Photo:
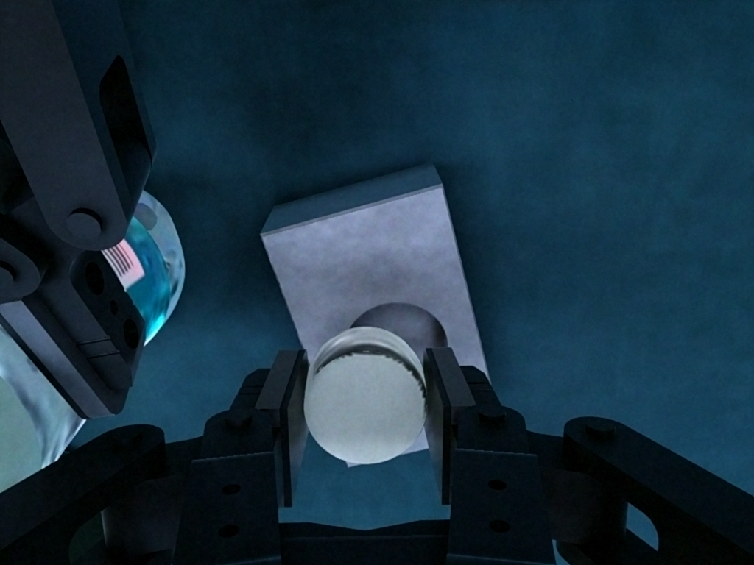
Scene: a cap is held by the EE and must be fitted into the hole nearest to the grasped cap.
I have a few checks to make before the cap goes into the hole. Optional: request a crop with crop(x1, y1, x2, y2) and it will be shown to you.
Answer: crop(210, 160, 500, 450)
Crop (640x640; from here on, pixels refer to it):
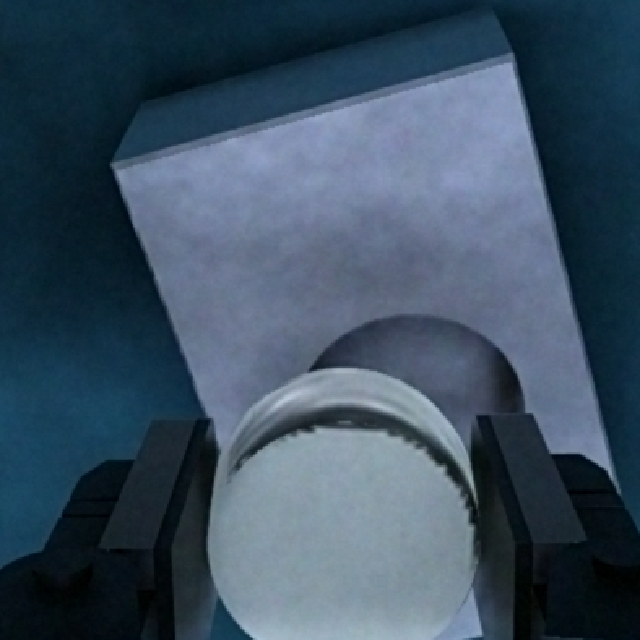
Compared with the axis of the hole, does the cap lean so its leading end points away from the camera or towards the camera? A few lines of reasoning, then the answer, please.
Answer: If it were straight, the cap would be seen about 32° from end-on
It's seen about 22° from end-on
Its tail end leans 32 - 22 = 10° towards the camera, so its leading end points away from the camera
=> away
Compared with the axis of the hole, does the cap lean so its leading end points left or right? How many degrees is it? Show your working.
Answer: Leading end at [343, 483]
10 mm back along its center line: [344, 516]
If it were straight, that would be at [343, 530]
The difference has a component of 1.5 px right
At about 8.69 px/mm, that's 1.5 / 8.69 = 0.2 mm
Its tail end leans asin(0.2 / 10) = 1° that way, so its leading end points left
=> left, 1°
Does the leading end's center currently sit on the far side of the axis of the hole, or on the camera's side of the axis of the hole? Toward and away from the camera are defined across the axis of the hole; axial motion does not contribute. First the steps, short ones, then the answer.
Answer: Leading end at [343, 483], hole at [410, 418]
Gap along the axis ≈ 29.9 mm
Pushed straight in, it lands at [344, 371]
Its miss has a component of 49.2 px towards the camera
Scale that way ≈ 6.14 px/mm
Offset = 49.2 / 6.14 = 8.0 mm
=> camera's side
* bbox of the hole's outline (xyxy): [296, 314, 525, 514]
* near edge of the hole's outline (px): [407, 314]
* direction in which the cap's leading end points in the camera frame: [-0.02, -0.23, 0.97]
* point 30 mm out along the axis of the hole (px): [421, 536]
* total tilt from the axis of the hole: 10°
